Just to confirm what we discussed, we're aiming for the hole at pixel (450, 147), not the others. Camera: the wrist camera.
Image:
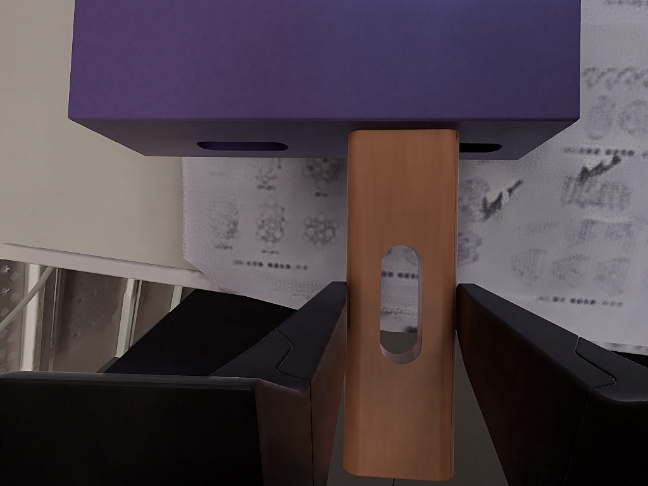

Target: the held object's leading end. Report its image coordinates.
(402, 134)
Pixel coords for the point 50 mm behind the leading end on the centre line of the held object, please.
(399, 322)
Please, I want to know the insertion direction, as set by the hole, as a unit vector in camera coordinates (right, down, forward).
[0.03, -1.00, 0.04]
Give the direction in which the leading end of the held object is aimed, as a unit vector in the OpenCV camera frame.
[0.01, -1.00, -0.01]
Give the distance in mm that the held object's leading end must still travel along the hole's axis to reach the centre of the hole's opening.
2 mm
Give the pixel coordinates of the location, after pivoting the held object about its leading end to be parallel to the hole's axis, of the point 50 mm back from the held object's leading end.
(397, 324)
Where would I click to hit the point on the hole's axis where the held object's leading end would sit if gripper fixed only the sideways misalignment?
(450, 152)
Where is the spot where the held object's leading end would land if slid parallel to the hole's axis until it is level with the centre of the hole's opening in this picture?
(402, 128)
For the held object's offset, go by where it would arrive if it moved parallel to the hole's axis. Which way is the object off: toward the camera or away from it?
Toward the camera, 20 mm.
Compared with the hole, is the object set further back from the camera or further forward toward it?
Further forward
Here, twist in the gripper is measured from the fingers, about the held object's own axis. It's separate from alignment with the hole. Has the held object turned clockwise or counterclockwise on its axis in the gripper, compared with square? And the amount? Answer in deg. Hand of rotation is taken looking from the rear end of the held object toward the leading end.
counterclockwise, 2°
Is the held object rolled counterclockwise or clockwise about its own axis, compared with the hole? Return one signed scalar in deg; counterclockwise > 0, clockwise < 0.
0
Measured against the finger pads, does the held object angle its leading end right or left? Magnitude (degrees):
0°
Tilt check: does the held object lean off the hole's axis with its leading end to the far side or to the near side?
near side
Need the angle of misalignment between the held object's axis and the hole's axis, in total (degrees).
3°
